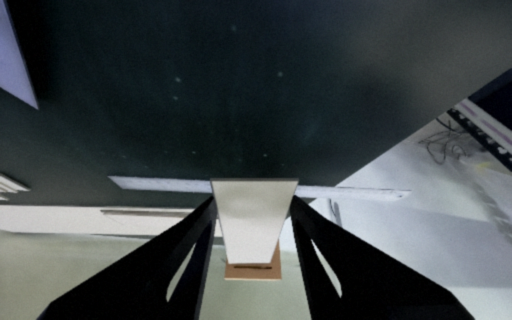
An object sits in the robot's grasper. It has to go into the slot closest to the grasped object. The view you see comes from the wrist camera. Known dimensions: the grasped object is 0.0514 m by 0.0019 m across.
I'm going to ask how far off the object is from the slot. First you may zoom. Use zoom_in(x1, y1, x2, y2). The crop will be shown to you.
zoom_in(200, 150, 340, 290)
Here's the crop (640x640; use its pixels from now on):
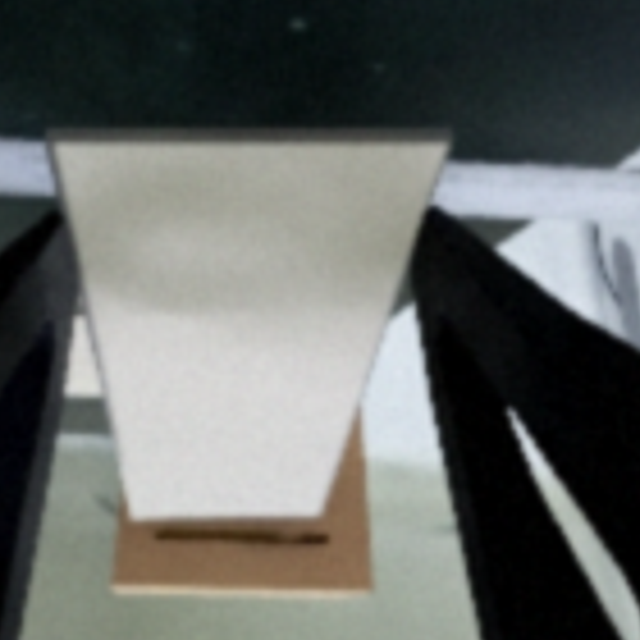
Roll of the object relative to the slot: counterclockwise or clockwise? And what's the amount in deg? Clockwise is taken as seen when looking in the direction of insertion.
Counterclockwise, 1°
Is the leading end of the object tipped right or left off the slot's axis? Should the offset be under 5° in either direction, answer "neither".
neither
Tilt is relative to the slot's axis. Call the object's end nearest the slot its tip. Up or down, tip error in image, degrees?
Down 9°
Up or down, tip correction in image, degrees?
Up 9°
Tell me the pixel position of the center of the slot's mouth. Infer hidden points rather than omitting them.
[243, 536]
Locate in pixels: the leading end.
[226, 514]
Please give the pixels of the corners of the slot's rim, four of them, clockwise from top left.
[157, 528], [327, 533], [328, 543], [156, 539]
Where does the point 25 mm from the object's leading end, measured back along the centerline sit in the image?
[228, 484]
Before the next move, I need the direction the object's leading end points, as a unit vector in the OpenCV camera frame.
[-0.05, 0.72, 0.69]
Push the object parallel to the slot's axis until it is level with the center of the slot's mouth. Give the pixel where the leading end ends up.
[218, 526]
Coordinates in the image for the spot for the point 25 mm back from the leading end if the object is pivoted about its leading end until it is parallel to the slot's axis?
[234, 502]
